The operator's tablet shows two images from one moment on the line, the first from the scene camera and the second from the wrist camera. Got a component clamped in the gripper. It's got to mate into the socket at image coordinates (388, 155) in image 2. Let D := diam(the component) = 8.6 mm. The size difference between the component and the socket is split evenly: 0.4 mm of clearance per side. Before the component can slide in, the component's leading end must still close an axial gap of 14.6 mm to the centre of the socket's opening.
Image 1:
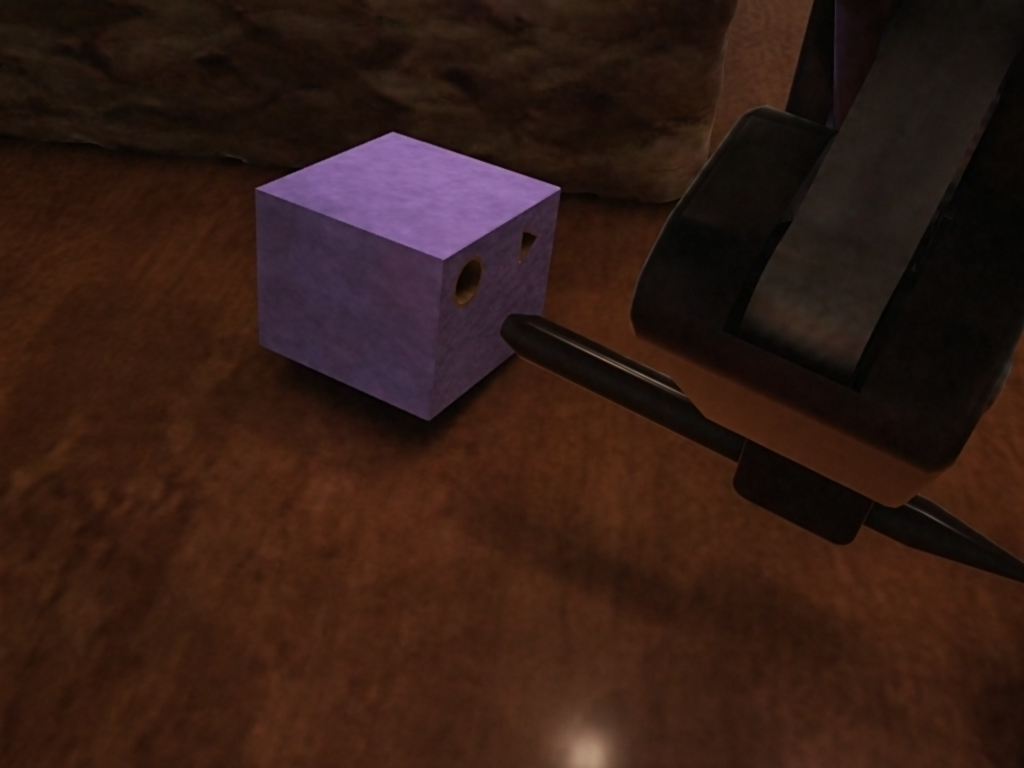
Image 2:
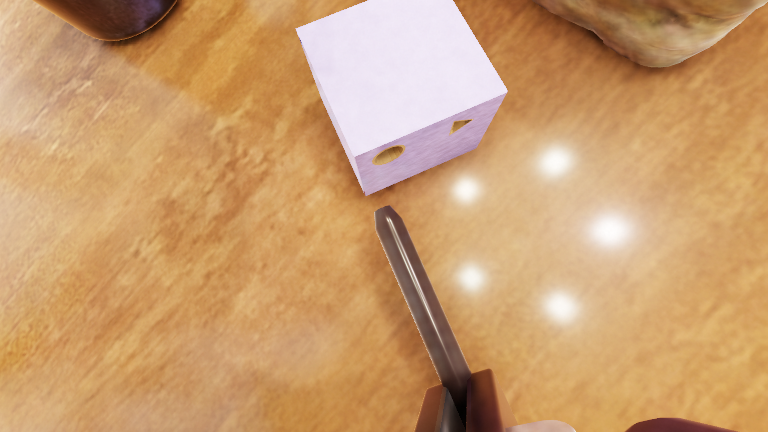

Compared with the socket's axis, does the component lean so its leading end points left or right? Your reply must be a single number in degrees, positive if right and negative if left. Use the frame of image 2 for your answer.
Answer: 1
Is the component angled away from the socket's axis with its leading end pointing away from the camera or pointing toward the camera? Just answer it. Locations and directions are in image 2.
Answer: Toward
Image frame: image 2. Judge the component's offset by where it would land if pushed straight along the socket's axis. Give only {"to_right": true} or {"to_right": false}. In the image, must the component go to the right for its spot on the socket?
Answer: {"to_right": true}
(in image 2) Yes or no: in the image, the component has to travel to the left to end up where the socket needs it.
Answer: No
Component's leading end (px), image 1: (507, 325)
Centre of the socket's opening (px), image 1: (468, 281)
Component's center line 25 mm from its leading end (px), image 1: (621, 380)
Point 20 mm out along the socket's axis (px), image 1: (553, 314)
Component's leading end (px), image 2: (382, 209)
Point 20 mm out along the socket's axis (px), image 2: (416, 212)
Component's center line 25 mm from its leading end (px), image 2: (416, 287)
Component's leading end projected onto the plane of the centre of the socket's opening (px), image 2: (363, 167)
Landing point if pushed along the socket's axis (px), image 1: (444, 300)
